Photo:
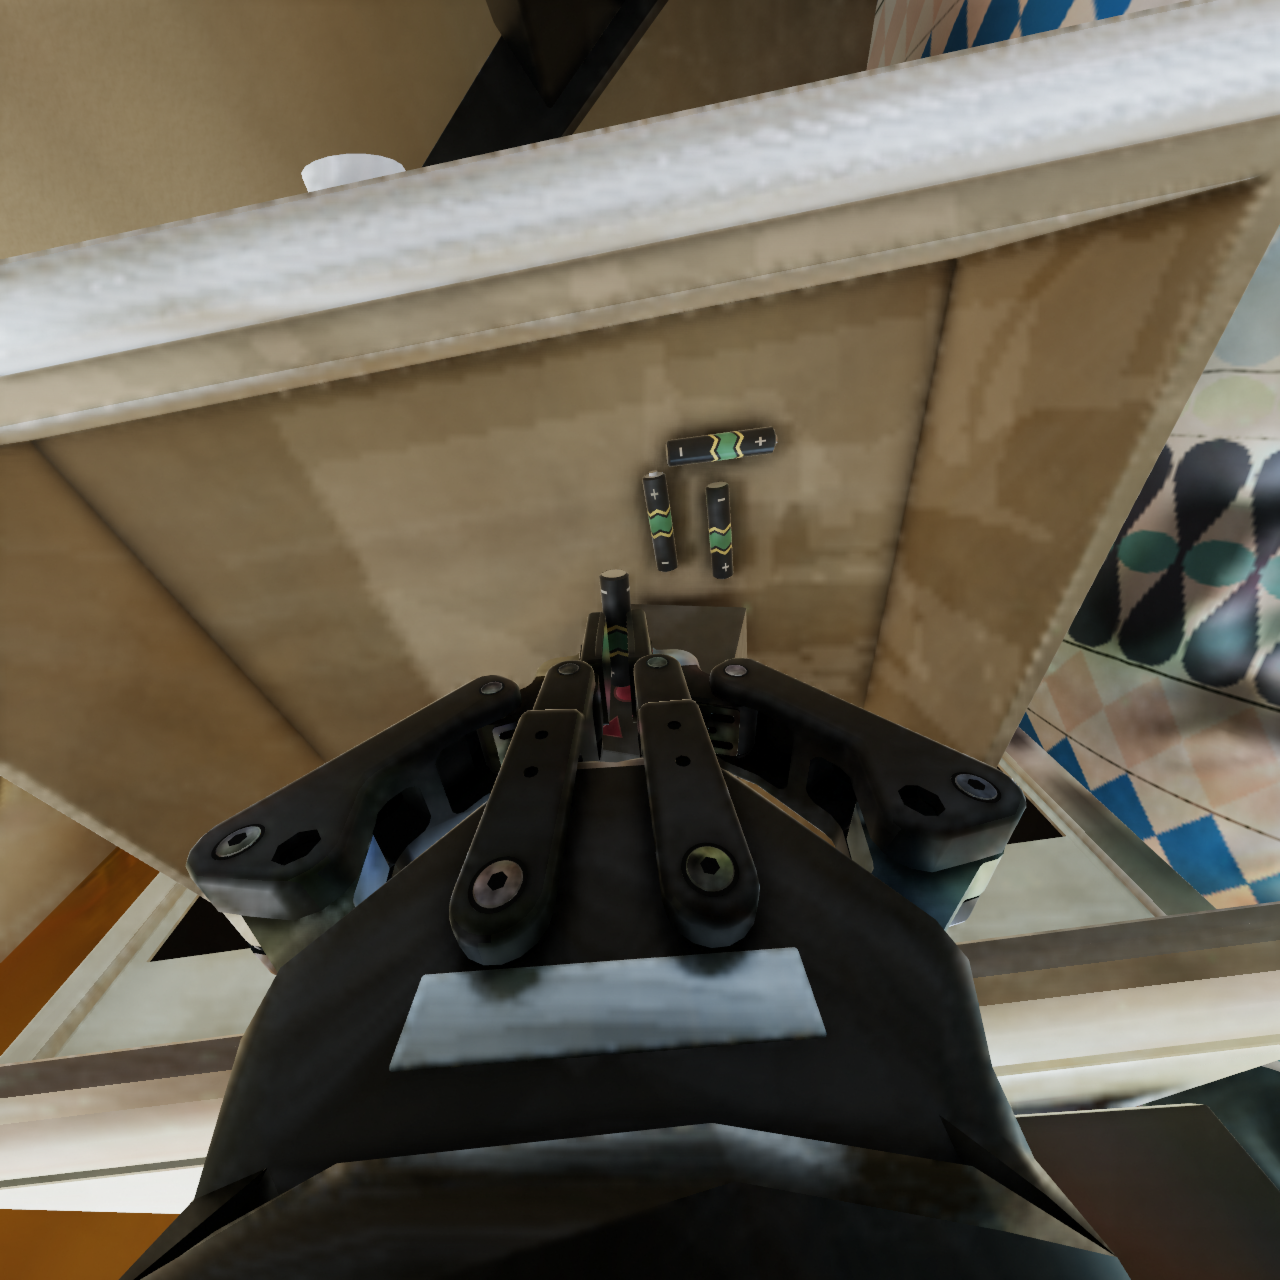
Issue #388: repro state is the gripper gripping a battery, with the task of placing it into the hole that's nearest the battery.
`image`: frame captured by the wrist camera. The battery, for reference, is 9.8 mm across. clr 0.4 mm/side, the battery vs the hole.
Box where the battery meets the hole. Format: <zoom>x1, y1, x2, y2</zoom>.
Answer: <zoom>560, 600, 680, 720</zoom>
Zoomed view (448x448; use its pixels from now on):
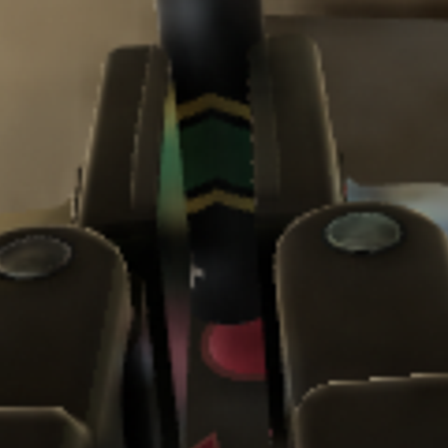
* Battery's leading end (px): (234, 313)
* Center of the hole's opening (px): (261, 336)
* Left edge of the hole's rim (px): (209, 349)
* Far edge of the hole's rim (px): (253, 303)
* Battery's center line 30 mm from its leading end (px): (212, 41)
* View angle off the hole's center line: 49 degrees
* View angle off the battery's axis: 56 degrees
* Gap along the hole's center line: 2.2 mm
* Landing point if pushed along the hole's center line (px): (238, 329)

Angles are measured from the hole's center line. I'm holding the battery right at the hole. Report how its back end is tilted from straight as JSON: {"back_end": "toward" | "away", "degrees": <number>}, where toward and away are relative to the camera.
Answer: {"back_end": "away", "degrees": 6}

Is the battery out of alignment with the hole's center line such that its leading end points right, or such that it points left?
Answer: Left

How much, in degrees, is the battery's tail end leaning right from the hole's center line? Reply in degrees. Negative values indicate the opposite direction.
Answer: +8

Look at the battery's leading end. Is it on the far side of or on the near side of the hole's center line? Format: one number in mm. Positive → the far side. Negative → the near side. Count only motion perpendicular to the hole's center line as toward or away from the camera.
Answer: +1.9

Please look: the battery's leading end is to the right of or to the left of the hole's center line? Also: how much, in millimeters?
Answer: Left, 2.1 mm
